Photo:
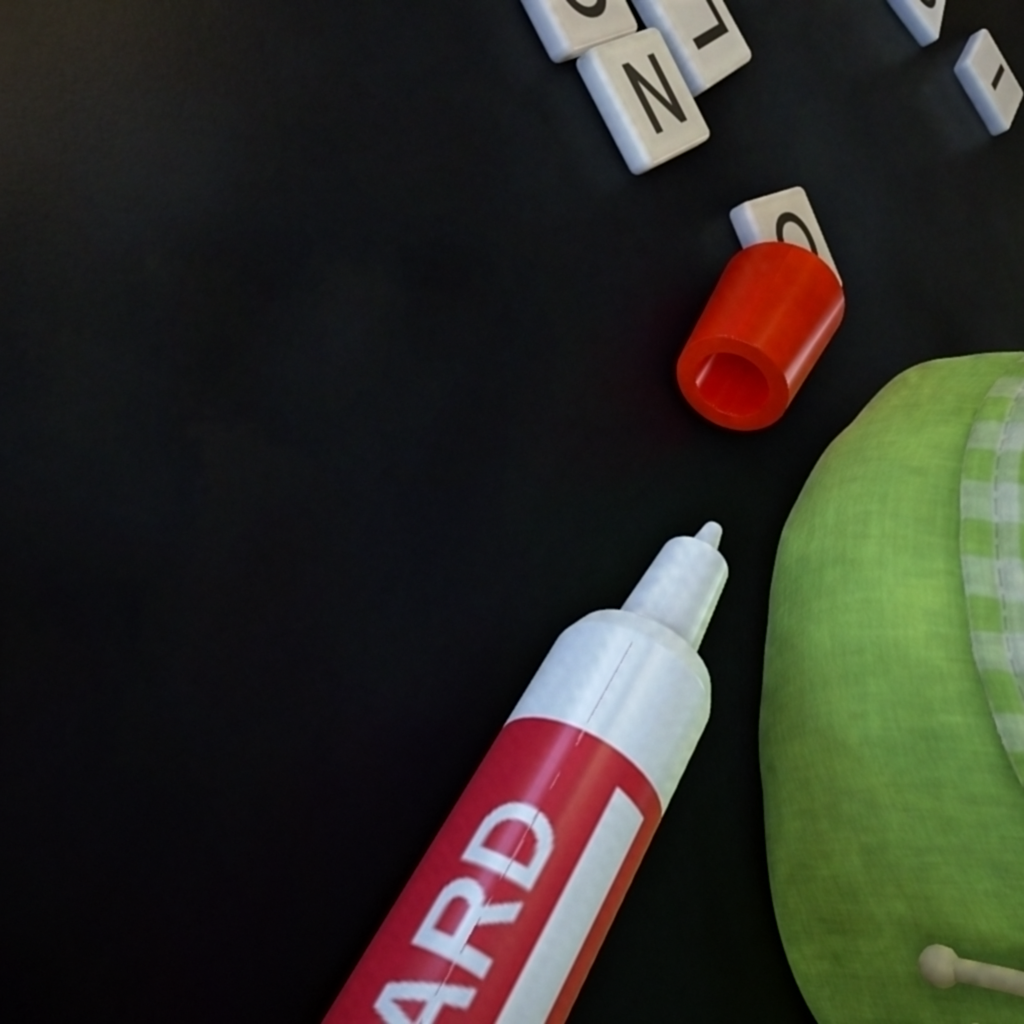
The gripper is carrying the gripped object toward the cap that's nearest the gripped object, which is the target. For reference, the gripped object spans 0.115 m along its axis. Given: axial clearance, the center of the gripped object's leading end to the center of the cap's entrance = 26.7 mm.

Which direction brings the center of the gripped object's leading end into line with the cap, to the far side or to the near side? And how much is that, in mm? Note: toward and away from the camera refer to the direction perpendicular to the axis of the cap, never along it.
3 mm to the far side
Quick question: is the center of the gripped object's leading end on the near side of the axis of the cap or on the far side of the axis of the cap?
Near side
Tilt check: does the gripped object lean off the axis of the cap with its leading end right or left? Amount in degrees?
1° right
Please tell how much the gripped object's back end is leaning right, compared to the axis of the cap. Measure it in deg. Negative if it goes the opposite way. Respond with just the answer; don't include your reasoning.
-1
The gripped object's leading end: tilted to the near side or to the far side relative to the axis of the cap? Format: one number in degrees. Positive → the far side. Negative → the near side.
+1
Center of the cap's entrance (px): [731, 385]
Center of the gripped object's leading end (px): [714, 526]
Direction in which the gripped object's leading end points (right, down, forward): [0.46, -0.65, 0.61]
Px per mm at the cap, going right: 7.4
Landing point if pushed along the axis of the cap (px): [784, 392]
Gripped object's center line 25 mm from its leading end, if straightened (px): [632, 684]
